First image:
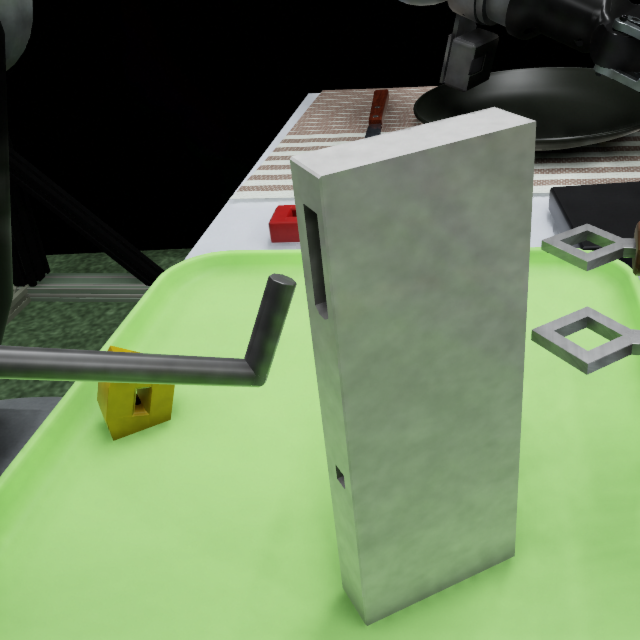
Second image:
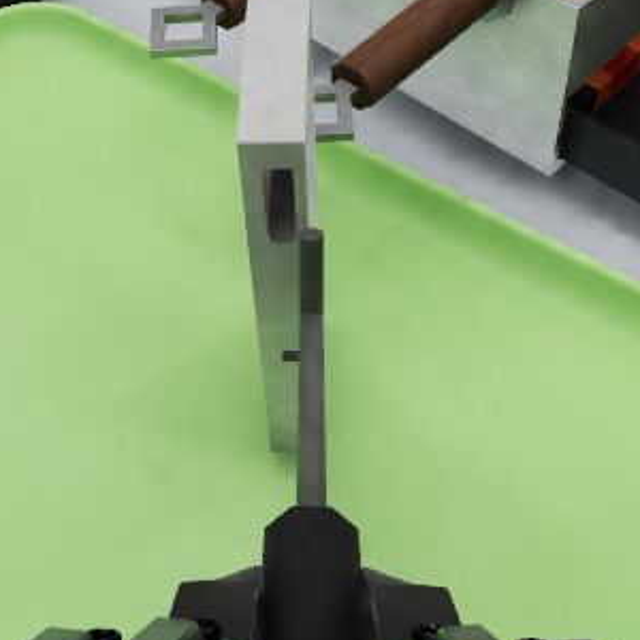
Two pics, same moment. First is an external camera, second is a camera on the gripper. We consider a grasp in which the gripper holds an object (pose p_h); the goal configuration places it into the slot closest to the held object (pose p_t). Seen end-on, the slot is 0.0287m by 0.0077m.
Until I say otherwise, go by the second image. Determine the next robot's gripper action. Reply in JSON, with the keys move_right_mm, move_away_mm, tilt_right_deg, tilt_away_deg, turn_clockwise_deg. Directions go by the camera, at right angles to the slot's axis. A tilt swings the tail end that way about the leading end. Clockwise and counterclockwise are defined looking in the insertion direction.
{"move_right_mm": -8.6, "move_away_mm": -9.5, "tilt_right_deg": 0, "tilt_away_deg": 25, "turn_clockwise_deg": -1}
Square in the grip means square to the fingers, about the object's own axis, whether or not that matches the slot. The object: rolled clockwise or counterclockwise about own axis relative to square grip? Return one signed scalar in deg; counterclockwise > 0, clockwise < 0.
1
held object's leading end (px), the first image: (278, 334)
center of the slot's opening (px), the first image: (316, 265)
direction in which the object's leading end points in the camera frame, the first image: [0.85, 0.08, 0.52]
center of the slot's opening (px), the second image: (279, 207)
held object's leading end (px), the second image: (311, 275)
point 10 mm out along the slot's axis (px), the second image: (278, 237)
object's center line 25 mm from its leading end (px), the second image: (311, 325)
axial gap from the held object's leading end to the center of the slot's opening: 14.3 mm
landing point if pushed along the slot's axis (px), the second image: (312, 232)
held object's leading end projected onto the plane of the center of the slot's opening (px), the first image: (334, 315)
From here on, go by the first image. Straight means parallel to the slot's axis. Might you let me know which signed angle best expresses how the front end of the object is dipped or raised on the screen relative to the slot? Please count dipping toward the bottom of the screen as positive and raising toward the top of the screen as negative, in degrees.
+20°
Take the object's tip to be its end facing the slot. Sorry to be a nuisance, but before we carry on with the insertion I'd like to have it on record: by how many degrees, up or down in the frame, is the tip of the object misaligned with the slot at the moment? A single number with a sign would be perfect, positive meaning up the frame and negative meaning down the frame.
-20°
